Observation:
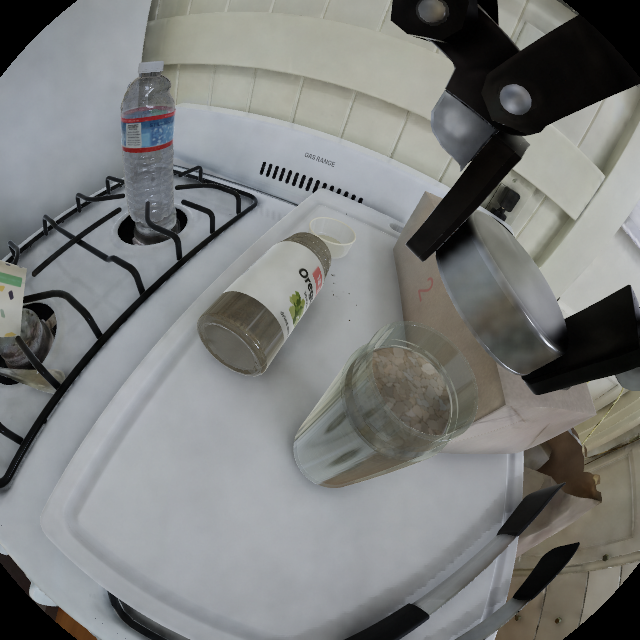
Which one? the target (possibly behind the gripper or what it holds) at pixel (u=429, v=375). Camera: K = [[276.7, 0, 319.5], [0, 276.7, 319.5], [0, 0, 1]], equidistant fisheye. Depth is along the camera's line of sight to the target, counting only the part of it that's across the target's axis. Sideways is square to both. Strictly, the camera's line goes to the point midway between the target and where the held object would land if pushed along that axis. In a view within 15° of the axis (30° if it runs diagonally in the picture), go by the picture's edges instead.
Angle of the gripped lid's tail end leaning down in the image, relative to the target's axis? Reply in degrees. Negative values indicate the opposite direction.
10

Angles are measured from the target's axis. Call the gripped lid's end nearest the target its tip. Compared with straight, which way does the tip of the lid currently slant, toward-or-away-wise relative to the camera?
Toward the camera

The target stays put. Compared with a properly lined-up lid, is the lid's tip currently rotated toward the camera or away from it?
The tip is rotated 3° toward the camera.

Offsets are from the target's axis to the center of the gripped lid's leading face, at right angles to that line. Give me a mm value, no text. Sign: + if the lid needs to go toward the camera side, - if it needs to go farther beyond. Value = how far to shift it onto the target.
16.1

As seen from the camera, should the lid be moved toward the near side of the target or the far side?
near

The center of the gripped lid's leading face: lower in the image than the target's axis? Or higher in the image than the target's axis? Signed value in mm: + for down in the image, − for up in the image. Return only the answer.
-2.5

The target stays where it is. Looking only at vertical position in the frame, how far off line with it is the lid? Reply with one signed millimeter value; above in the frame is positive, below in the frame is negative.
+2.5 mm
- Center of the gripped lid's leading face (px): (492, 300)
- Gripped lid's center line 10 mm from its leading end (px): (519, 280)
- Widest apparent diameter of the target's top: 134 px
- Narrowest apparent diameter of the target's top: 96 px
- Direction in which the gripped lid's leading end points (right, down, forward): [-0.40, 0.49, 0.77]
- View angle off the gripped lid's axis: 69°
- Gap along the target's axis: 22.1 mm
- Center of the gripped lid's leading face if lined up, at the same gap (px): (479, 327)
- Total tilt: 11°
